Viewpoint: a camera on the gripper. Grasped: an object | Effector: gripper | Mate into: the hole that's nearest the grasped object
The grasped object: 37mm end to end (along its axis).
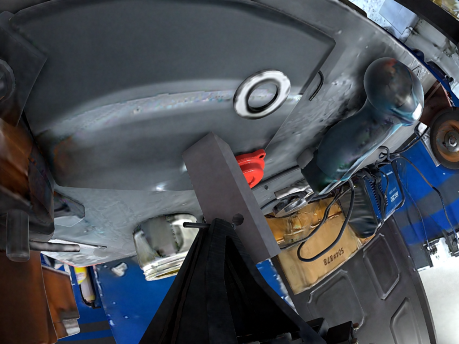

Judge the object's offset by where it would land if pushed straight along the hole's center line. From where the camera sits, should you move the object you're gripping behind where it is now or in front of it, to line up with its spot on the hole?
In front
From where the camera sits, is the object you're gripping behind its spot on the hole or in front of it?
Behind
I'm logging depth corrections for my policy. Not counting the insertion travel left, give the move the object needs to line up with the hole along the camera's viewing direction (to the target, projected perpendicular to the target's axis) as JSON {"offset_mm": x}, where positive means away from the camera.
{"offset_mm": -1.2}
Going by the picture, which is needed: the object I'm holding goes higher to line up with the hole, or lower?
higher
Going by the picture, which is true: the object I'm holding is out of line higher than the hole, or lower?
lower
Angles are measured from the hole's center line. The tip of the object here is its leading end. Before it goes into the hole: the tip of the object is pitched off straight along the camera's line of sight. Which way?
Toward the lens
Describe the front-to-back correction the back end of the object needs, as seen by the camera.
Leaning toward the camera
